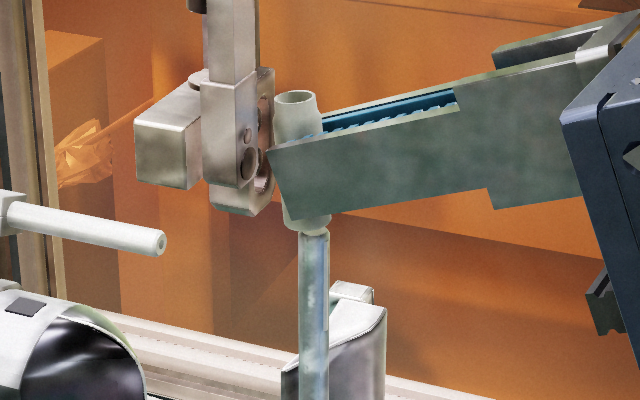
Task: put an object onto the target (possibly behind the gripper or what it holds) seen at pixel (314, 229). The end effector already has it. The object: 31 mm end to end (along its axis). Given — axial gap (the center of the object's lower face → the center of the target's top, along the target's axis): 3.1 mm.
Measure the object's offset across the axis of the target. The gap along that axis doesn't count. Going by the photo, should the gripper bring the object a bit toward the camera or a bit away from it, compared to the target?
A bit away from the camera, 2.5 mm.

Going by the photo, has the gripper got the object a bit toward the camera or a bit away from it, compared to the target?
A bit toward the camera, 2.5 mm.

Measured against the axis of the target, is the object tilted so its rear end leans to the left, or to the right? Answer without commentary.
Left

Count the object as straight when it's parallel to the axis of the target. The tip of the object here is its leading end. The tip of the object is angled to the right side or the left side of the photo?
It is angled to the right side.

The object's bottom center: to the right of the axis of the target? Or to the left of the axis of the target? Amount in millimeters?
Left, 1.4 mm

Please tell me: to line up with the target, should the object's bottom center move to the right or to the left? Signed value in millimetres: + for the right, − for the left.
1.4

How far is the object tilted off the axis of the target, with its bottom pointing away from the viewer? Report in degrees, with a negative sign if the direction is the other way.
-3

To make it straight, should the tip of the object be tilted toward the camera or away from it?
The tip should be tilted 3° away from the camera.

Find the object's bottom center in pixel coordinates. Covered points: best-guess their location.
(307, 222)

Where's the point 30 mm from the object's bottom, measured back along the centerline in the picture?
(294, 99)

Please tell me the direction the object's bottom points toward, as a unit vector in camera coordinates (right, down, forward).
[0.09, 0.92, 0.39]

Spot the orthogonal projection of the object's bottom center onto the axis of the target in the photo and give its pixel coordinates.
(314, 217)

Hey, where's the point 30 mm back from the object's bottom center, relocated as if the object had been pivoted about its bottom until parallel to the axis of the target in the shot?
(307, 101)

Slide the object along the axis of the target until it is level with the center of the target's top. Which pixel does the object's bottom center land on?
(307, 234)
